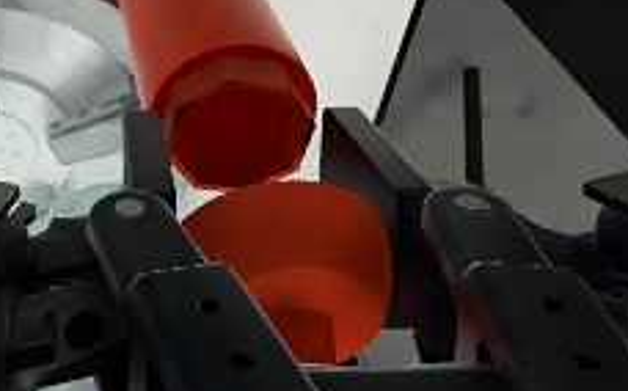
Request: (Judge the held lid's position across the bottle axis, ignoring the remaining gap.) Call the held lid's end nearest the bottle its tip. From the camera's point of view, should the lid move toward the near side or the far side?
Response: Toward the far side.

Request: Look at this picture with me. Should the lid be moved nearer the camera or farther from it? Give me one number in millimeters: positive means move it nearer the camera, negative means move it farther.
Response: -3.5 mm

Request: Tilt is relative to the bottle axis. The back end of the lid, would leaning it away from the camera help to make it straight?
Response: No

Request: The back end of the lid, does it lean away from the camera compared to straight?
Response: Yes

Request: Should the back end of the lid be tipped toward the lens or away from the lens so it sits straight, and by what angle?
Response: Toward the lens, 6°
